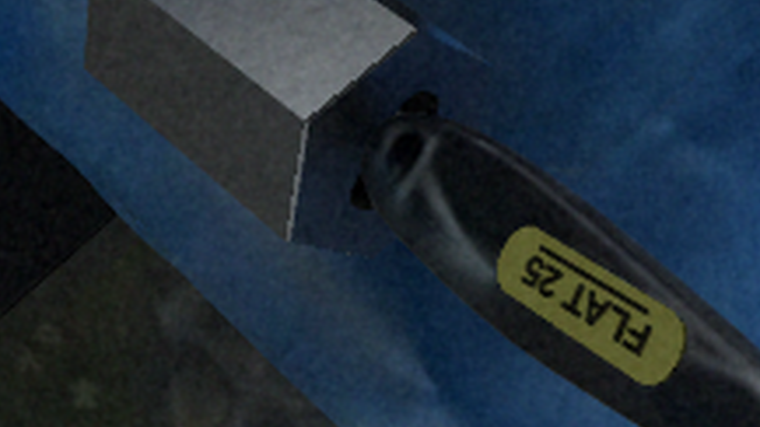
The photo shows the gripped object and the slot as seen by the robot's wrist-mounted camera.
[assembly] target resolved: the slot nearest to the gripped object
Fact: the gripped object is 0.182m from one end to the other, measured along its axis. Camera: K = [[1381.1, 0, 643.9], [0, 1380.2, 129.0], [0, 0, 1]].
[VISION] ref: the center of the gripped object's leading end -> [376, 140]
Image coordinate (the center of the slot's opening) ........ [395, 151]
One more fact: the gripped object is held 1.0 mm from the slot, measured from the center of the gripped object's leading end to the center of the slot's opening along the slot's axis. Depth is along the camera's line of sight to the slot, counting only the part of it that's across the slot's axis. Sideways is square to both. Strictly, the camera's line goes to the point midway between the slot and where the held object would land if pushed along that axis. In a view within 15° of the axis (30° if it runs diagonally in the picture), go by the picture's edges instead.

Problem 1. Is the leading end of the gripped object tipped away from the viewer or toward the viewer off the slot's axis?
away
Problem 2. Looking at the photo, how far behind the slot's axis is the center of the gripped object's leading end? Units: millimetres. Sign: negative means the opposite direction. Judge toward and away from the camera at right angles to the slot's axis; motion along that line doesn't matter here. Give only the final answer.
-6.9
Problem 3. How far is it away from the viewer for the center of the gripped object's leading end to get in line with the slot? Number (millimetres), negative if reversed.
6.9
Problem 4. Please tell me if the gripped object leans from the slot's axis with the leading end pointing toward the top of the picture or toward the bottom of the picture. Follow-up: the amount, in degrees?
0.2 degrees down
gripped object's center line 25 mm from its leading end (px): [467, 209]
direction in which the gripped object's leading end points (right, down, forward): [-0.64, -0.38, 0.67]
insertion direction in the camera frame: [-0.74, -0.50, 0.46]
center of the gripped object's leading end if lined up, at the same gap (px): [399, 154]
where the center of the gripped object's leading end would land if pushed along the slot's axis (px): [372, 137]
